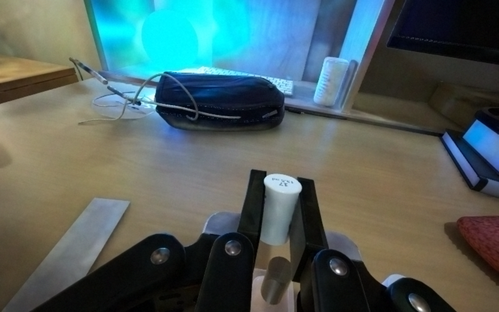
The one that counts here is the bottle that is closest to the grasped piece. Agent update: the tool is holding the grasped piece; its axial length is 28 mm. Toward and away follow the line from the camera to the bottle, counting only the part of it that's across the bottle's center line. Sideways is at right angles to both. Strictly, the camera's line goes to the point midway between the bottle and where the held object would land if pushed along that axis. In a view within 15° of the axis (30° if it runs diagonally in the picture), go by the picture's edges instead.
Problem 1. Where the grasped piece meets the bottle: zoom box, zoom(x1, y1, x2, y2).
zoom(160, 142, 330, 312)
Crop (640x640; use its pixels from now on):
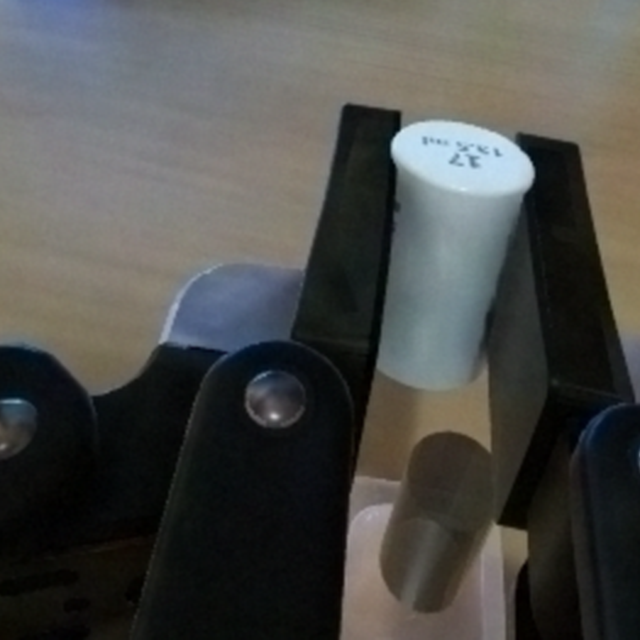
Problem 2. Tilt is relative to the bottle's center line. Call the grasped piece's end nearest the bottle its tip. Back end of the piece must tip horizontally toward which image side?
Right
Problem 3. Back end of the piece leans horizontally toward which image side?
Left
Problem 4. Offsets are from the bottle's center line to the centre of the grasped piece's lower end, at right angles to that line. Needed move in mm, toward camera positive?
5 mm
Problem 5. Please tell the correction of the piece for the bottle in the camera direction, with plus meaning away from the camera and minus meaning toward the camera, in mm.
-5 mm
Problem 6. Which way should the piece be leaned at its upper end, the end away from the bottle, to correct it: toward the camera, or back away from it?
Toward the camera
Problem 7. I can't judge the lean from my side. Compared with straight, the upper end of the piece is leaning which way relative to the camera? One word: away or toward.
away
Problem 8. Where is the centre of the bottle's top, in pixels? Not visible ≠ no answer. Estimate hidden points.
(455,478)
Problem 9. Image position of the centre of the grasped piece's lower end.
(421,340)
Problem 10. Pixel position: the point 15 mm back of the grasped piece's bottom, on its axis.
(443,242)
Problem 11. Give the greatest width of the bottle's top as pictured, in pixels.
108
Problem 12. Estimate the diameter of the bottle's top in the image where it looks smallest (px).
89
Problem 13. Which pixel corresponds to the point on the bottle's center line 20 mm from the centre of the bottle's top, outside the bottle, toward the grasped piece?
(489,391)
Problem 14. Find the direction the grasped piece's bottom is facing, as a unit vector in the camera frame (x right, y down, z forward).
[-0.14, 0.92, 0.36]
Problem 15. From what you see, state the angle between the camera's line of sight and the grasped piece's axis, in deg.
50
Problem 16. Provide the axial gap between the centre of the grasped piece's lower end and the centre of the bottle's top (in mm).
18
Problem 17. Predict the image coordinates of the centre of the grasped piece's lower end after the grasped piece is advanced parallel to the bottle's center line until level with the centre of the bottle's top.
(399,418)
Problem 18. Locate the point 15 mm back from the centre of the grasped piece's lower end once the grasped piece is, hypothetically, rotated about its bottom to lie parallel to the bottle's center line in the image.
(444,261)
